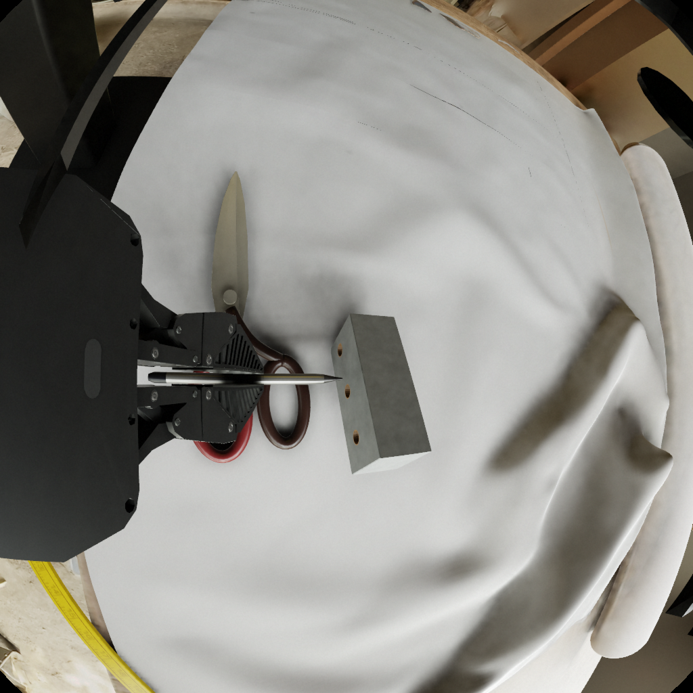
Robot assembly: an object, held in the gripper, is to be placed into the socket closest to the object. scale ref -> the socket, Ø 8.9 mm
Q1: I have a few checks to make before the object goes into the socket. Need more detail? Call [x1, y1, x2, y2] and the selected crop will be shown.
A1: [280, 330, 380, 430]
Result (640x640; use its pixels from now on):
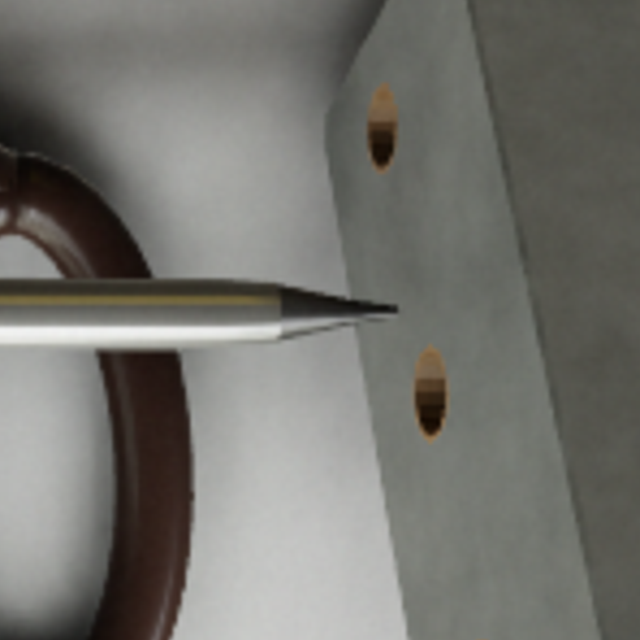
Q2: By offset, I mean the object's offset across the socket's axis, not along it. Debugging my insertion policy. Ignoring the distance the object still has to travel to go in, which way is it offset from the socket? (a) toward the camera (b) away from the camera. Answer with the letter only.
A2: b
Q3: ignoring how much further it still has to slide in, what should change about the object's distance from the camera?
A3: make it closer
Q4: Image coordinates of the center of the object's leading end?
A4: (399, 311)
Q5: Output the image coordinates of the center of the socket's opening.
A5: (430, 393)
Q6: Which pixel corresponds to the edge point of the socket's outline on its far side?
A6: (415, 393)
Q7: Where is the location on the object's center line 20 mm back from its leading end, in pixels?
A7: (218, 313)
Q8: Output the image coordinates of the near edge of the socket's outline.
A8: (446, 394)
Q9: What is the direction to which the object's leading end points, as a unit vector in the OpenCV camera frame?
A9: [0.95, 0.02, 0.31]
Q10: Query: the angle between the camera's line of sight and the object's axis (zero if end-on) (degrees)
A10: 73
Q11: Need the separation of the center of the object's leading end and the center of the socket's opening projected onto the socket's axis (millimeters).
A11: 2
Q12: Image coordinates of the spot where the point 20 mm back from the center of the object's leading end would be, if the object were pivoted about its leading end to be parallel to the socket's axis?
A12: (221, 311)
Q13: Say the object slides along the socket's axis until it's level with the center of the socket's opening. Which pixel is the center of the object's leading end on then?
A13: (415, 311)
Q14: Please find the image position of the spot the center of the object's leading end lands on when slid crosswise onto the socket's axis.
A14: (414, 393)
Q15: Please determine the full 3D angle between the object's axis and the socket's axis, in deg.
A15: 3
